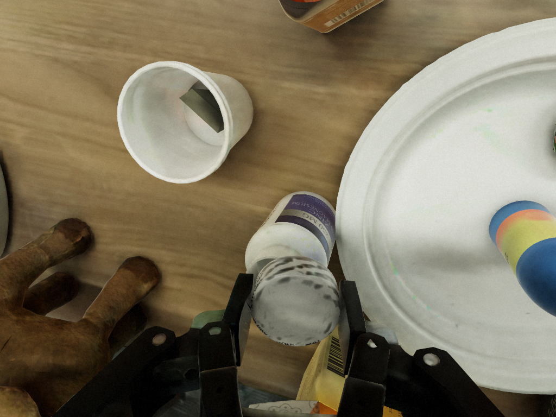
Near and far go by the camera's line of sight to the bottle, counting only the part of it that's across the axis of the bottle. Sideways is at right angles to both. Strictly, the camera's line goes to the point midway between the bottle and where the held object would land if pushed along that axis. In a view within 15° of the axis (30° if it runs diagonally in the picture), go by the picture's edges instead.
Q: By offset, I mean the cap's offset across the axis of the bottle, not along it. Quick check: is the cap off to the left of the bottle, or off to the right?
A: It's off to the right.
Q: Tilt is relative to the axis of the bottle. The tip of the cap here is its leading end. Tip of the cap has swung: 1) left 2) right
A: 1
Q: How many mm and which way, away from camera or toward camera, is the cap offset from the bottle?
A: 7.3 mm toward the camera.
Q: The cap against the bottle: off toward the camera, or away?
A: toward the camera
